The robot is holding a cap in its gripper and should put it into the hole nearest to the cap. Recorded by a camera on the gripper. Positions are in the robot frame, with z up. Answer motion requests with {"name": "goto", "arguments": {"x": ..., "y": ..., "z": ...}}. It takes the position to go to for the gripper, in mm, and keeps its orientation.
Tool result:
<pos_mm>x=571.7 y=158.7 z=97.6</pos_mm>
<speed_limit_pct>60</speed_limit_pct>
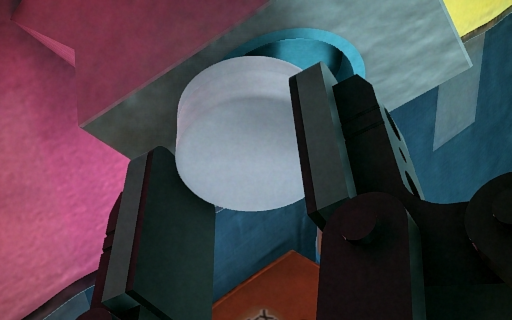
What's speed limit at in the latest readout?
60%

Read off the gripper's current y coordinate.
158.7 mm
